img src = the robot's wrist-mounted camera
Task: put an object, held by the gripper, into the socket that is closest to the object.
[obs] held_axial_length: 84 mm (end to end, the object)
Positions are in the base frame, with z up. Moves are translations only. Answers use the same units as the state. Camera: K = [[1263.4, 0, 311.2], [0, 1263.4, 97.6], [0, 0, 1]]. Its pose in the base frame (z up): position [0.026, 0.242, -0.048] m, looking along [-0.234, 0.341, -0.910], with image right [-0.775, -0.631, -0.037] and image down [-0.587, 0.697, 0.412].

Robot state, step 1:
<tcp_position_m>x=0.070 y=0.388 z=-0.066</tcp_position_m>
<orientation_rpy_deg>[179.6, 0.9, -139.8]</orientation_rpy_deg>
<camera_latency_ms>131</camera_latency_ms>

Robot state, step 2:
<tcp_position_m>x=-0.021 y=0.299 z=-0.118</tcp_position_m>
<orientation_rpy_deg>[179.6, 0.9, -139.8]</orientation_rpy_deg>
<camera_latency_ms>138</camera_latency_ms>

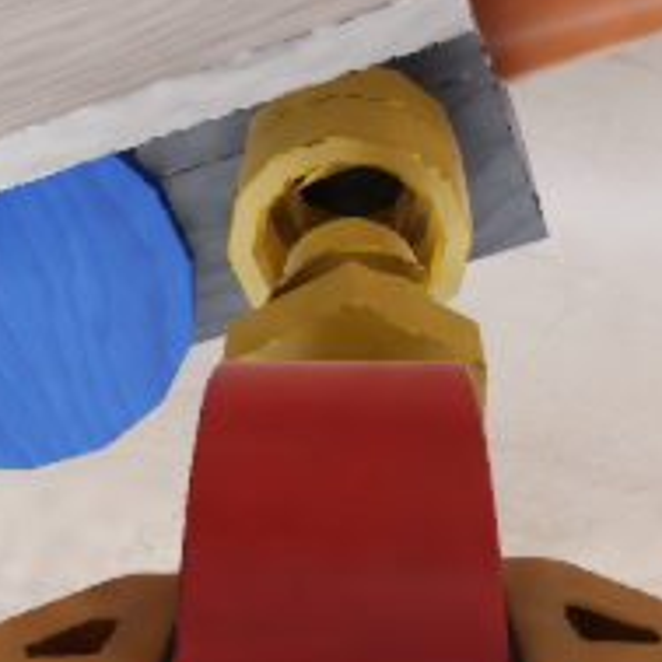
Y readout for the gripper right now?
0.299 m
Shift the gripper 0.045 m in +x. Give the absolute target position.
x=0.024 y=0.299 z=-0.118
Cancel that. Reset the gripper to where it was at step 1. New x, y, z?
x=0.070 y=0.388 z=-0.066
